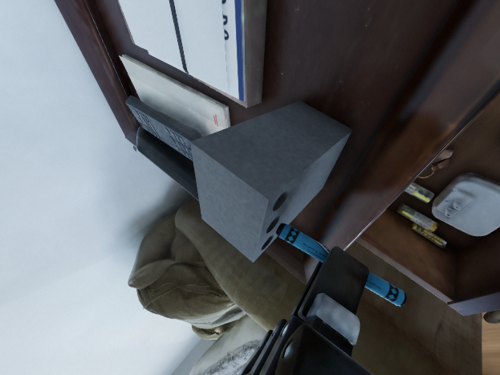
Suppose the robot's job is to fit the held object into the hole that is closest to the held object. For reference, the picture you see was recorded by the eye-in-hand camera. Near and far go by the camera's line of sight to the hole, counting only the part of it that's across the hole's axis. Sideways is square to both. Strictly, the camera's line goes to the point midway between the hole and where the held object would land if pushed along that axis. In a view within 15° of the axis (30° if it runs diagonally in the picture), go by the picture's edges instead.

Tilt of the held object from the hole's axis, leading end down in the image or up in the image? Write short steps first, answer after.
Leading end at (277,227)
50 mm back along its center line: (358,273)
If it were straight, that would be at (356,288)
The difference has a component of 12.7 px up in the image
At about 1.97 px/mm, that's 12.7 / 1.97 = 6.4 mm
Its rear end leans asin(6.4 / 50) = 7° that way, so its leading end points down in the image
=> down
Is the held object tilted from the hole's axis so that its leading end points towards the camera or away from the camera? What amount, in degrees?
towards, 9°
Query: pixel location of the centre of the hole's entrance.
(273,224)
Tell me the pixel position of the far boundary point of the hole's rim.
(275,226)
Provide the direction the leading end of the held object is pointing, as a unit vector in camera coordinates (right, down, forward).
[-0.87, -0.49, 0.06]
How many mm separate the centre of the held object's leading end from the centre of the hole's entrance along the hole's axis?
2.5 mm
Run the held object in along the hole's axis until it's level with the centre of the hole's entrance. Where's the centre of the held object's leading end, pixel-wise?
(274,224)
